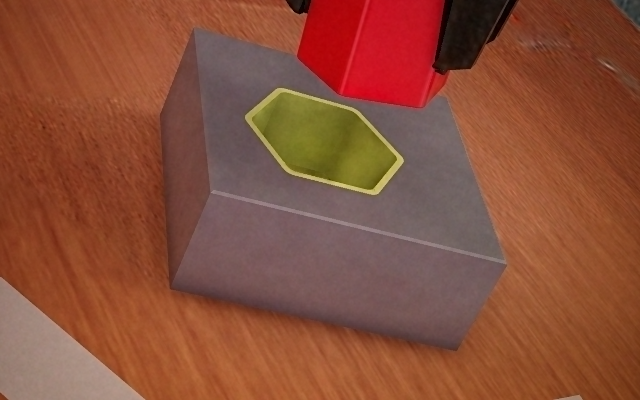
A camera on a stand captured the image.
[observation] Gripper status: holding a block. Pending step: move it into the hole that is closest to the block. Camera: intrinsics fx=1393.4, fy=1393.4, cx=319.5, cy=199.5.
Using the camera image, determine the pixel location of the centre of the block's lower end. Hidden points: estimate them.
(370, 70)
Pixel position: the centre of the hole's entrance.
(323, 139)
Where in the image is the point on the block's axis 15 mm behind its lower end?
(384, 21)
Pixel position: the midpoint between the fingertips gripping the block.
(385, 27)
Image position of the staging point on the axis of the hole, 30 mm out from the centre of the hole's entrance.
(364, 51)
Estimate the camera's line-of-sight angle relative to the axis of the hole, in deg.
61 degrees
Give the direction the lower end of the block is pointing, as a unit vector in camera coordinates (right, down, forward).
[-0.24, 0.84, 0.49]
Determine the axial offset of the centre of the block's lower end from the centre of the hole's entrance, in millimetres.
24 mm
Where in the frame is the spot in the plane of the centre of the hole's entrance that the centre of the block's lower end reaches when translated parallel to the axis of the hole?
(337, 139)
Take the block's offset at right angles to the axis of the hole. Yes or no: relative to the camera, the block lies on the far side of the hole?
Yes
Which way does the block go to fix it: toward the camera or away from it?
Toward the camera, 3 mm.
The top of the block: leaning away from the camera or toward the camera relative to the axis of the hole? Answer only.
away
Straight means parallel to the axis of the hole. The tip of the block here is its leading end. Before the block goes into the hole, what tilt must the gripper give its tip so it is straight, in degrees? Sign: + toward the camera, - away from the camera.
-2°
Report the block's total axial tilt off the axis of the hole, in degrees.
9 degrees
